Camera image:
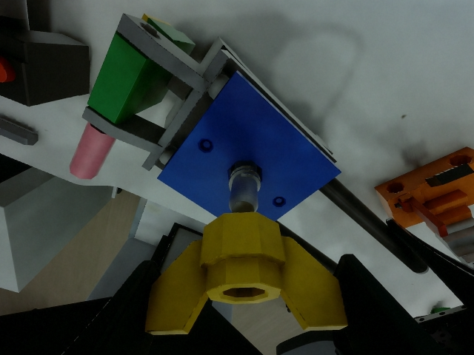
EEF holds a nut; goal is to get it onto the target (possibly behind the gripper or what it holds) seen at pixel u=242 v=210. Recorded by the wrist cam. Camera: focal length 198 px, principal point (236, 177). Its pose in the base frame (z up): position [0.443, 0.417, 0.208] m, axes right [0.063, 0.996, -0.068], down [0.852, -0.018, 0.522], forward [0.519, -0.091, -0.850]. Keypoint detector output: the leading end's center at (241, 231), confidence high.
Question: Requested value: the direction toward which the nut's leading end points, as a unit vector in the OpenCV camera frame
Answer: [-0.02, -0.71, 0.70]
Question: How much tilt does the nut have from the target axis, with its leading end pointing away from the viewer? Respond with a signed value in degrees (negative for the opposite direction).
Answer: -14
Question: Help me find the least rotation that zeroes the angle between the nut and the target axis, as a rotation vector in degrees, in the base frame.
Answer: [4, -14, 0]
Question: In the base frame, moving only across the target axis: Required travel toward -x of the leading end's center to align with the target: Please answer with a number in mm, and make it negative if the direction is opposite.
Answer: 3
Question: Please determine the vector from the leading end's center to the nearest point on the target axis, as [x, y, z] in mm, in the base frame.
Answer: [-2.9, 0.3, 0.0]
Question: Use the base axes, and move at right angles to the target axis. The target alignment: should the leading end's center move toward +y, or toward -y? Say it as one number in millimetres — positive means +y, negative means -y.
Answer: 0
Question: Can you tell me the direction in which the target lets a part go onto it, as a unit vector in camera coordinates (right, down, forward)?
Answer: [0.07, -0.52, 0.85]
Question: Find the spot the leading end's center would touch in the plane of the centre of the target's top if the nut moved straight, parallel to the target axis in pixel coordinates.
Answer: (242, 214)
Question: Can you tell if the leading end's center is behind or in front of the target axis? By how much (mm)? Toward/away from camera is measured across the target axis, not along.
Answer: Behind, 3 mm
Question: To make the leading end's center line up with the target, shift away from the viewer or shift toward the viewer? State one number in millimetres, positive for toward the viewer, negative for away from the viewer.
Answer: 3
